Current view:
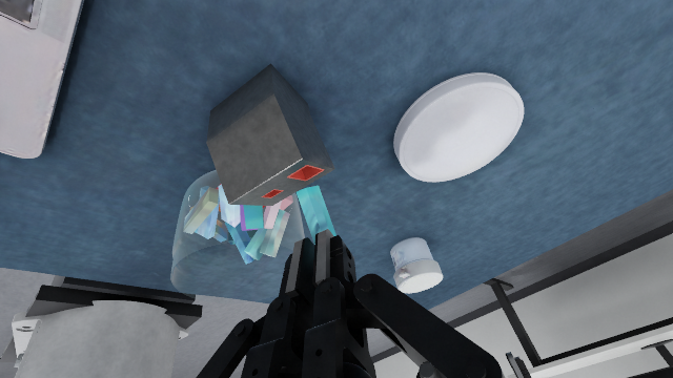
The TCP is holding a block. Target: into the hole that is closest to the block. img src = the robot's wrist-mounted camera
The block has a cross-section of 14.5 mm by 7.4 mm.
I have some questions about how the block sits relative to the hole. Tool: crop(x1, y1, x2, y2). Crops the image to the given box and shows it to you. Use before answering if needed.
crop(250, 130, 360, 240)
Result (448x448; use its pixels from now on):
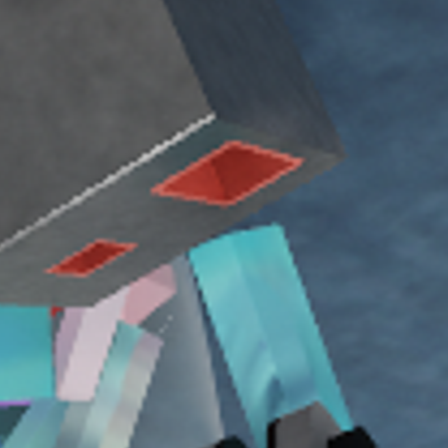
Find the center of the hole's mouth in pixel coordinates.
(230, 175)
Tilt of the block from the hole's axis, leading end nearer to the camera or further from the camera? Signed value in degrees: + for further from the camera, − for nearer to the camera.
-11
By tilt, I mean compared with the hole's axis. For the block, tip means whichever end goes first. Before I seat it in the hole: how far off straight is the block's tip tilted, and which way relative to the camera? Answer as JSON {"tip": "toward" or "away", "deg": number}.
{"tip": "toward", "deg": 11}
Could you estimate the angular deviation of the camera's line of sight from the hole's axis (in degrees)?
72
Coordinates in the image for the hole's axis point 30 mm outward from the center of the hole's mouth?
(314, 365)
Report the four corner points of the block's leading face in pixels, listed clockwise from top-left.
(185, 250), (227, 233), (280, 222), (240, 238)
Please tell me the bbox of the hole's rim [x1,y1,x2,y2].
[159, 145, 296, 202]
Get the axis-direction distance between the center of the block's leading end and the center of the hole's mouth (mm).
7.8
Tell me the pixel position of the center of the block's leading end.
(234, 236)
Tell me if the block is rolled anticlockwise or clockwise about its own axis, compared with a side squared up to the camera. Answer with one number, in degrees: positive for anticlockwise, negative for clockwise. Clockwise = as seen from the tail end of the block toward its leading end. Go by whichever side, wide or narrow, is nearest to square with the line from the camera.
33
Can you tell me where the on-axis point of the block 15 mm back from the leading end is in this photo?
(269, 334)
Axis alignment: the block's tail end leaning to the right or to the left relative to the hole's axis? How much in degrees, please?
4 degrees left
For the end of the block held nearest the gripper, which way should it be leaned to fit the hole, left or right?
right
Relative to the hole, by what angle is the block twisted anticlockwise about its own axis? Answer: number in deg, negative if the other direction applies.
8
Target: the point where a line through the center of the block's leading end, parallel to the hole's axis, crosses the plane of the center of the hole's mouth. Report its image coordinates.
(213, 188)
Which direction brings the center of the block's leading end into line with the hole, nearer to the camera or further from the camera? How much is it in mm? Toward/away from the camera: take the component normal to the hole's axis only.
2.6 mm nearer
